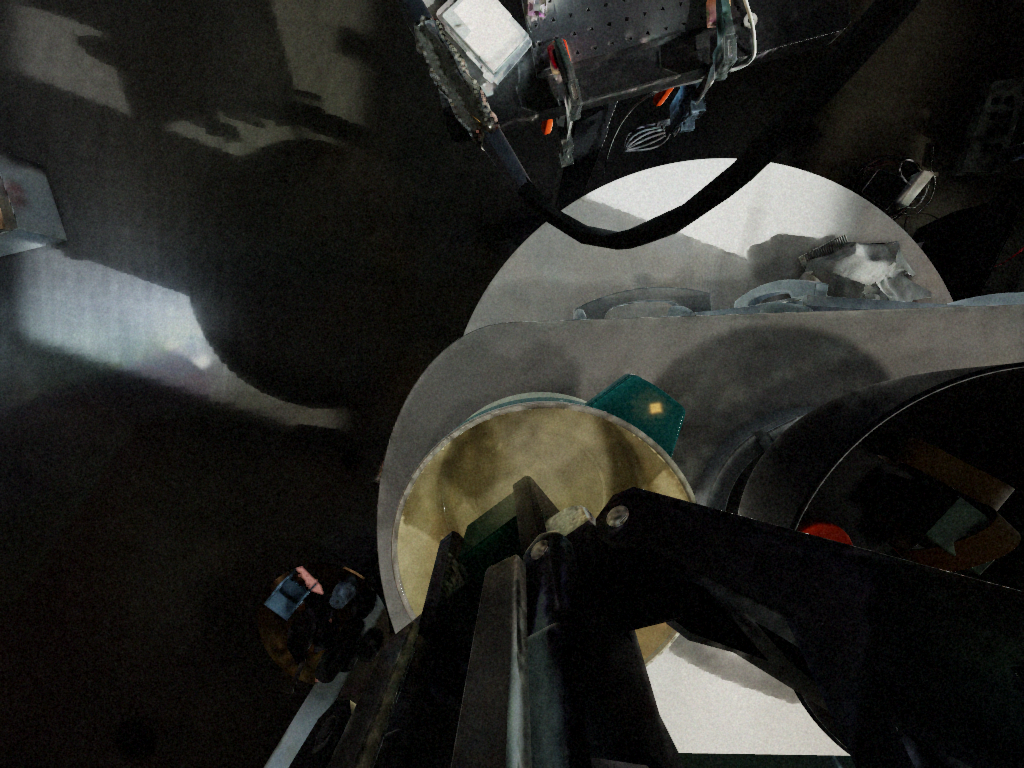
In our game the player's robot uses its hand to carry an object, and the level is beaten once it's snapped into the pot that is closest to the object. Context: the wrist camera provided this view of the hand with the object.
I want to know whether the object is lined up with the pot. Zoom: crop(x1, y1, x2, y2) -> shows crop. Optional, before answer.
crop(150, 170, 740, 760)
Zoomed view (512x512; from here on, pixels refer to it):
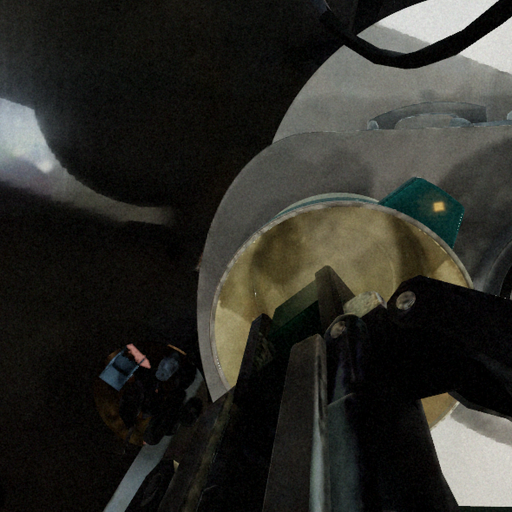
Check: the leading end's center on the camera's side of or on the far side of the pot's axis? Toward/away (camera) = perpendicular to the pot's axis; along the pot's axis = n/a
Camera's side
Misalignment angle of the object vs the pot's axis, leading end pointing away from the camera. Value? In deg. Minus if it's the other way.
0.9
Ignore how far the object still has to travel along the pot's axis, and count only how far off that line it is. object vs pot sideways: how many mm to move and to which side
9.0 mm, right
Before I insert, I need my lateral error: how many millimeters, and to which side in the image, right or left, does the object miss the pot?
9.0 mm, left
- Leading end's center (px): [323, 317]
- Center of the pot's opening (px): [343, 336]
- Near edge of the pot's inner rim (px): [337, 206]
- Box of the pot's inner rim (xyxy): [213, 207, 476, 453]
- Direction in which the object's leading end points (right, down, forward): [0.03, -0.10, 0.99]
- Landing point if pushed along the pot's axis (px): [323, 314]
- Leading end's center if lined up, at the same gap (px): [344, 340]
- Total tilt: 0.9°
